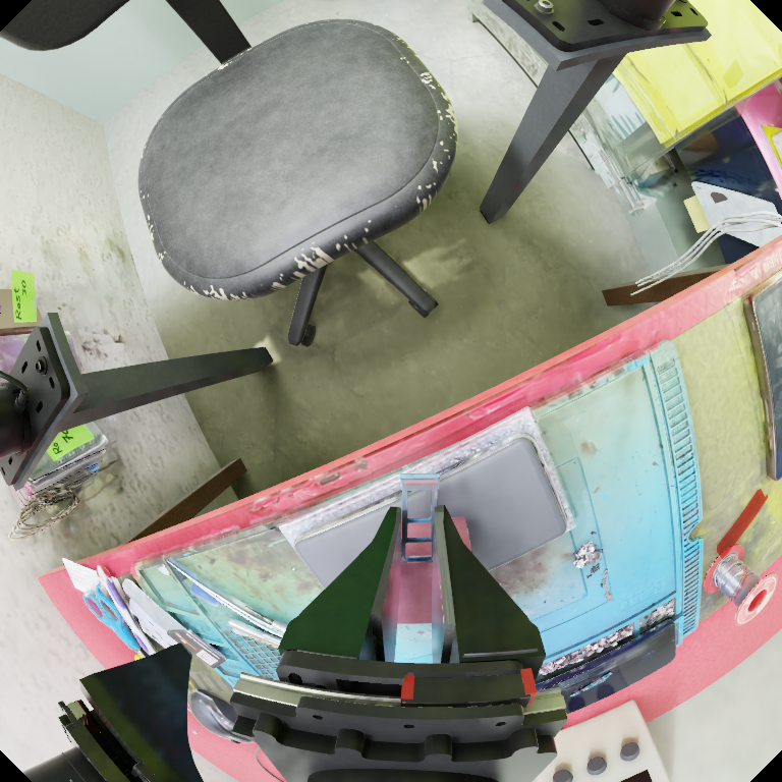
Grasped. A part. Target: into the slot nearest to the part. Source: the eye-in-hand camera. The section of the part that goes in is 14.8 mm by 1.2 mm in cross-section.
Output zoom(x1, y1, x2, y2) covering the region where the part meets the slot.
zoom(350, 450, 490, 590)
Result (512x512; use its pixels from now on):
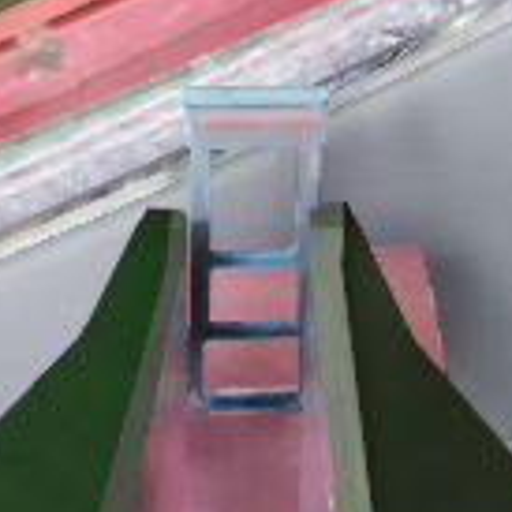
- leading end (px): (248,408)
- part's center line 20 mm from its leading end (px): (252,265)
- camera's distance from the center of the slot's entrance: 17.6 cm
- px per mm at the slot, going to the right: 7.9
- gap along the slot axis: 2.9 mm
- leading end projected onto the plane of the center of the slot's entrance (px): (249,426)
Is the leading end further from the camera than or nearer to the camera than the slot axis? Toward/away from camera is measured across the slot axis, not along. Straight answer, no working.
nearer
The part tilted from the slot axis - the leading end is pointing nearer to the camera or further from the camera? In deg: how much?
3° nearer
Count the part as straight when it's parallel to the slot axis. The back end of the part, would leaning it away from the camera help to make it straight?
No
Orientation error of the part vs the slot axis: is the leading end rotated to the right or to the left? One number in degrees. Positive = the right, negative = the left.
-4
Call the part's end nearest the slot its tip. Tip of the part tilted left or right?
Left
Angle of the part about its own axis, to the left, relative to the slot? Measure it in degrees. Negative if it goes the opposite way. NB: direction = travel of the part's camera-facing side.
-3
